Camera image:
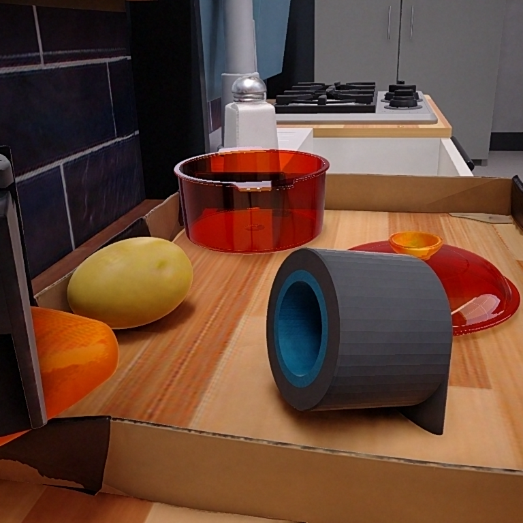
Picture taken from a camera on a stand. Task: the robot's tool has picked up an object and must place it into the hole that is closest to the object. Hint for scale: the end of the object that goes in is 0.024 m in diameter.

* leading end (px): (118, 346)
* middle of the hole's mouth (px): (298, 328)
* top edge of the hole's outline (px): (298, 280)
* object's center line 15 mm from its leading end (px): (49, 360)
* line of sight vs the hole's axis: 63°
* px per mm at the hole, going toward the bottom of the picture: 3.7
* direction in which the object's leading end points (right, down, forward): [0.94, -0.15, 0.32]
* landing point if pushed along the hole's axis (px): (309, 346)
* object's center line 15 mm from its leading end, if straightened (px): (49, 347)
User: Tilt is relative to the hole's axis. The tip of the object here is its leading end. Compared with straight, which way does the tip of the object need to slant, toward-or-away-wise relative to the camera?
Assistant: Away from the camera
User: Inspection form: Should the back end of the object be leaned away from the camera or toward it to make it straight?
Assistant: The back end should be leaned 6° toward the camera.
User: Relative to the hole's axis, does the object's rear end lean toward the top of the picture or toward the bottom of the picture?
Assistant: down
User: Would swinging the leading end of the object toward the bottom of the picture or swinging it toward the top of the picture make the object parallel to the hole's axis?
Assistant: down
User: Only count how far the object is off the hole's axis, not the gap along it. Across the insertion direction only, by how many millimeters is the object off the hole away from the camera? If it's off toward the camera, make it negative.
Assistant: -6.4 mm
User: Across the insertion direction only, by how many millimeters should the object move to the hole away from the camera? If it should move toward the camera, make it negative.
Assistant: +6.4 mm
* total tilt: 13°
